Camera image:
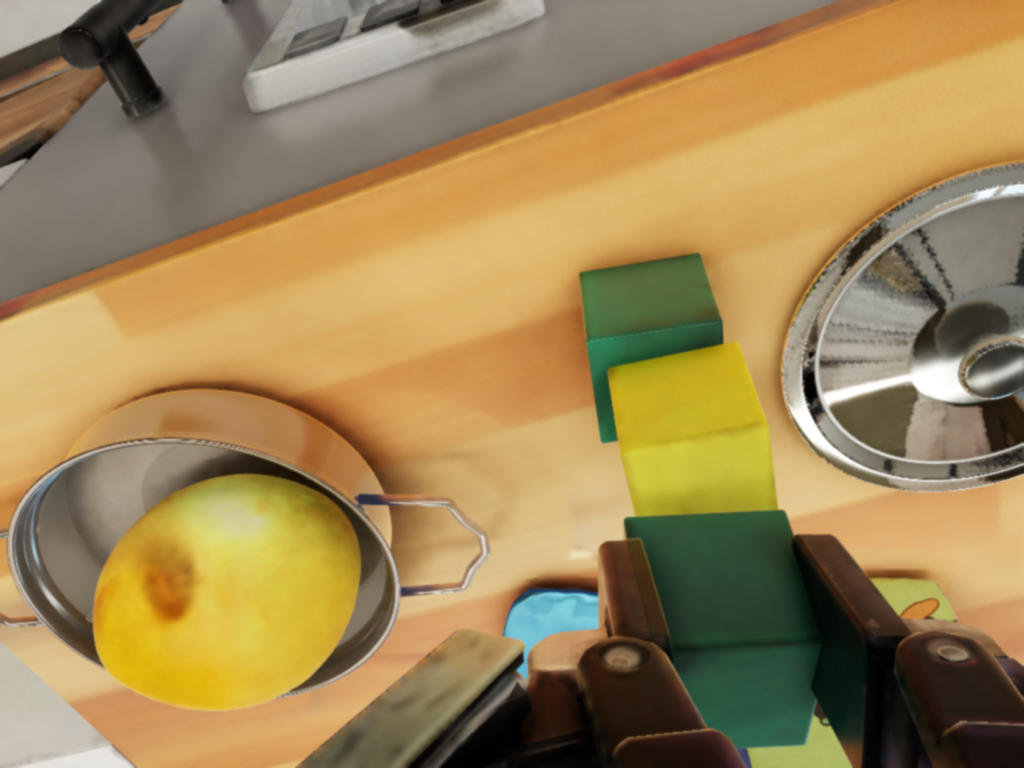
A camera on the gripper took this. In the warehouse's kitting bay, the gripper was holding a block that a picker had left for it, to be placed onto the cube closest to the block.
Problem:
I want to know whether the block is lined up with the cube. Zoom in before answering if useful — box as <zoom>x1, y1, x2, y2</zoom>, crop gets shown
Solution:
<zoom>450, 328, 890, 768</zoom>
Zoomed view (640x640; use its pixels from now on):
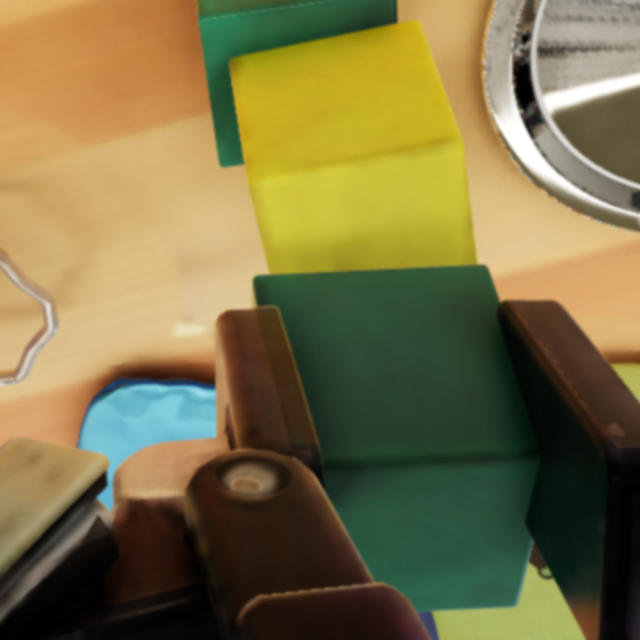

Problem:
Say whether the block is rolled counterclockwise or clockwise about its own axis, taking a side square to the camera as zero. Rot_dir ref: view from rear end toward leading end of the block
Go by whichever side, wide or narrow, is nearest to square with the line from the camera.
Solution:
clockwise

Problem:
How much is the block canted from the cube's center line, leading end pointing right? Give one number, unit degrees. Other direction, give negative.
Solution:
-1

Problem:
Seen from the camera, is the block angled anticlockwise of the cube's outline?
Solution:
No

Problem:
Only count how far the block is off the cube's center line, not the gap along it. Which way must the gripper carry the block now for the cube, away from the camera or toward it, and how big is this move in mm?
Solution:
Toward the camera, 1.4 mm.

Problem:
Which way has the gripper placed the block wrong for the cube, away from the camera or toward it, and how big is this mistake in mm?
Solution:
Away from the camera, 1.4 mm.

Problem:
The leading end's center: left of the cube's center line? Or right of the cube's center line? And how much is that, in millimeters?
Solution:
4.1 mm left

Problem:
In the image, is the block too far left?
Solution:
Yes
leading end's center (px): (361, 347)
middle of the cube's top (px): (370, 246)
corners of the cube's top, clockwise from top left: (248, 180), (467, 141), (482, 306), (283, 339)
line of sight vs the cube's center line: 45°
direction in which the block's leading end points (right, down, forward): [-0.02, -0.60, 0.80]
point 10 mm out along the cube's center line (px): (383, 298)
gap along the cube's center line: 16.2 mm
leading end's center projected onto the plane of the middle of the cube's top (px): (342, 259)
